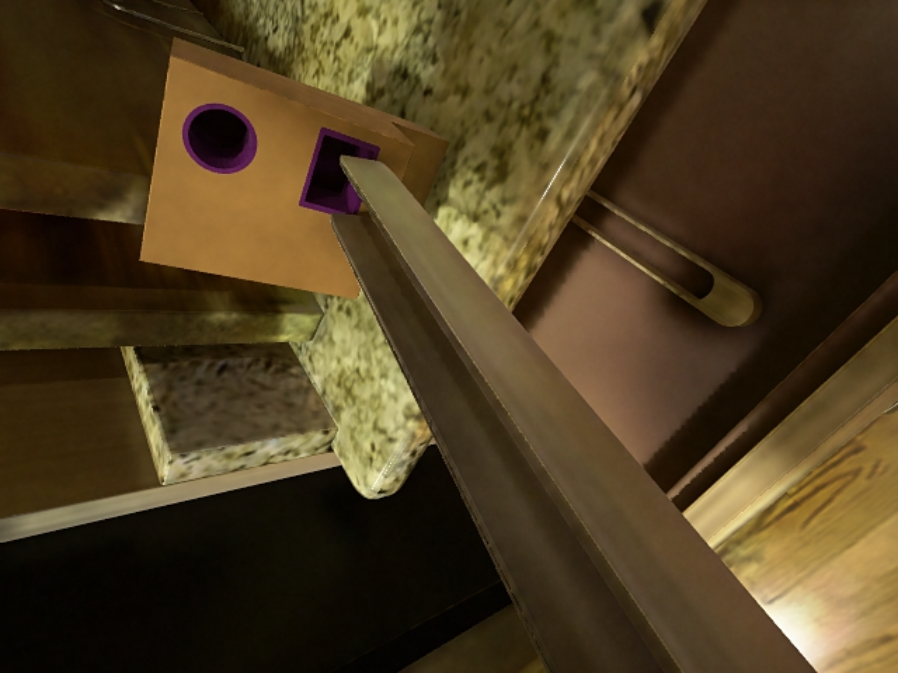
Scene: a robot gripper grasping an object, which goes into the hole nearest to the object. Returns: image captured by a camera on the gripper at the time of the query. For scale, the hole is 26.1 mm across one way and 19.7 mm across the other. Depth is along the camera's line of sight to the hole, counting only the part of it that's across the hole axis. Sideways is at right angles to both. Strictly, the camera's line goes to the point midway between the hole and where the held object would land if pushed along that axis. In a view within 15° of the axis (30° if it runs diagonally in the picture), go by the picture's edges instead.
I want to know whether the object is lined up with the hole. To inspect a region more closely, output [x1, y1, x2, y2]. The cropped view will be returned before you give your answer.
[200, 70, 460, 330]
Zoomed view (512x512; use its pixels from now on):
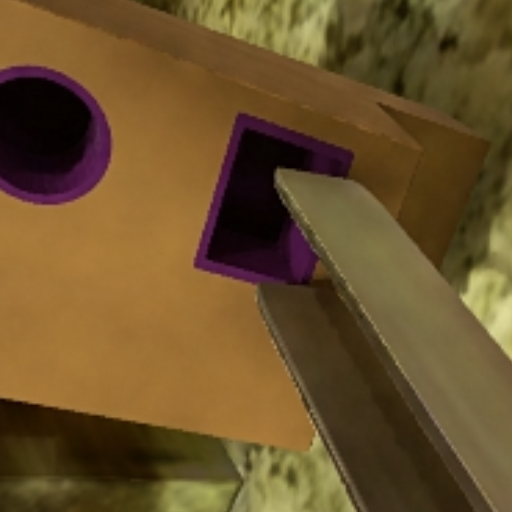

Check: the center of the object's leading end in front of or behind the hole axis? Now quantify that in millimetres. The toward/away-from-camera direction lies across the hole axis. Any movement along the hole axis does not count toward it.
Behind, 5 mm

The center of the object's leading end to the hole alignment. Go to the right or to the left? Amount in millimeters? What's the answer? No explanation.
Left, 3 mm

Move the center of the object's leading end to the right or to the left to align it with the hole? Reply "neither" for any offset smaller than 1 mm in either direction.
Left

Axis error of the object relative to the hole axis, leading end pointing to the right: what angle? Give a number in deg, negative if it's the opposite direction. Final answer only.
0

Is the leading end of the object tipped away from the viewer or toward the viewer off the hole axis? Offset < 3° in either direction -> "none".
none

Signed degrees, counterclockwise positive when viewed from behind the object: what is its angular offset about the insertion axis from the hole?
+8

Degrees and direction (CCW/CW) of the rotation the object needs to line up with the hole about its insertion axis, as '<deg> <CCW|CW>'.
8 CW

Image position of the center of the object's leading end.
(305, 237)

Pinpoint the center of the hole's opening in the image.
(273, 210)

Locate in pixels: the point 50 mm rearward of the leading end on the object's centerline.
(380, 354)

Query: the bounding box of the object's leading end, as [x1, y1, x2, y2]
[253, 165, 358, 301]

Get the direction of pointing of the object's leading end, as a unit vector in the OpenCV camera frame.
[-0.37, -0.58, 0.73]

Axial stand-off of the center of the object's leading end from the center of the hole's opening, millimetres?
6 mm

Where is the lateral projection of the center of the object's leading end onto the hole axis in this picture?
(280, 221)

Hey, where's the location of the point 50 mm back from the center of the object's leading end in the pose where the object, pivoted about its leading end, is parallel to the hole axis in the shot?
(379, 356)

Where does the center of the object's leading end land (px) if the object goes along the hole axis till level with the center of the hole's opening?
(298, 226)

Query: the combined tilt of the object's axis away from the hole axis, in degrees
0°
